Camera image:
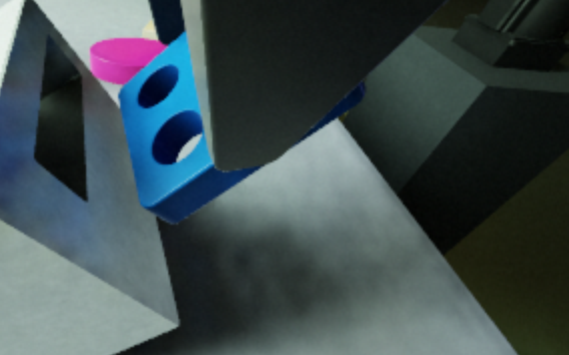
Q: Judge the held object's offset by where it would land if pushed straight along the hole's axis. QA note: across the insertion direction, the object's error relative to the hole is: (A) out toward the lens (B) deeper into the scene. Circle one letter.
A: B

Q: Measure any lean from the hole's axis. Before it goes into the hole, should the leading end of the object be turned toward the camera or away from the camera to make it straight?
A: toward

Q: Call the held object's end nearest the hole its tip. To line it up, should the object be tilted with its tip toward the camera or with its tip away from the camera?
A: Tilt it 5° with its tip toward the camera.

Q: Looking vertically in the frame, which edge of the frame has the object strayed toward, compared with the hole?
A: The bottom edge

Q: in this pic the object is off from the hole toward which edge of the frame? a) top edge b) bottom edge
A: b

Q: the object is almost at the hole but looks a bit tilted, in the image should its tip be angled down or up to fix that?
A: its tip should be angled up.

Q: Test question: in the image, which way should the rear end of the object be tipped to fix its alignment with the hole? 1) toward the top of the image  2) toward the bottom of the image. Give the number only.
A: 2
